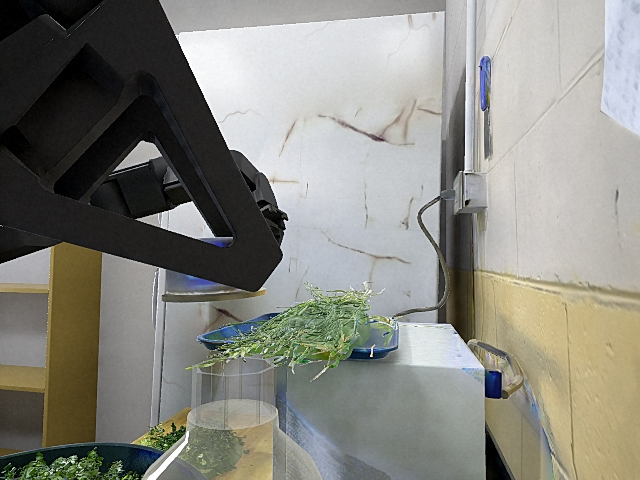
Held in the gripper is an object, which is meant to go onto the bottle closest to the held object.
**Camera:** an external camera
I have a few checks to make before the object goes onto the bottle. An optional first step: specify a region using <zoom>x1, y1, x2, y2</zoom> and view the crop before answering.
<zoom>110, 150, 350, 390</zoom>
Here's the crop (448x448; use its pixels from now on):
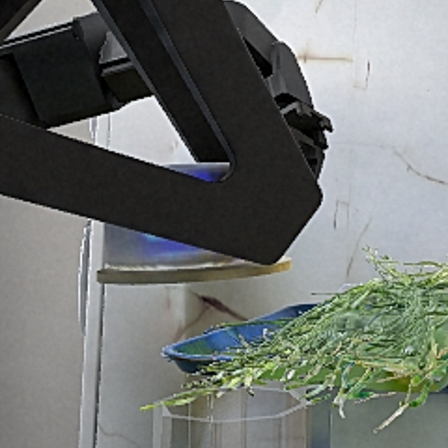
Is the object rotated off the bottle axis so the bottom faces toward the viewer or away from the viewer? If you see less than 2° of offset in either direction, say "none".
none
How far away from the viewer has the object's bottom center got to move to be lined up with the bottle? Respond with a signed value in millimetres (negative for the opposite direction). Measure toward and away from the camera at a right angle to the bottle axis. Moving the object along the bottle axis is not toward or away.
-7.6
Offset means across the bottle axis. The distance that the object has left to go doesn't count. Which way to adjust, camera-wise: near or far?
Near.
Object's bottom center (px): [196, 273]
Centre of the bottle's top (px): [232, 402]
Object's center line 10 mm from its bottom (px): [194, 215]
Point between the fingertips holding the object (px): [276, 228]
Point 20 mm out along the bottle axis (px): [235, 279]
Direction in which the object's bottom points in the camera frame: [0.05, 1.00, -0.03]
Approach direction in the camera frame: [-0.01, 1.00, -0.05]
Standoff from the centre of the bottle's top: 20.5 mm
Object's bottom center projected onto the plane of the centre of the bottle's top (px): [194, 393]
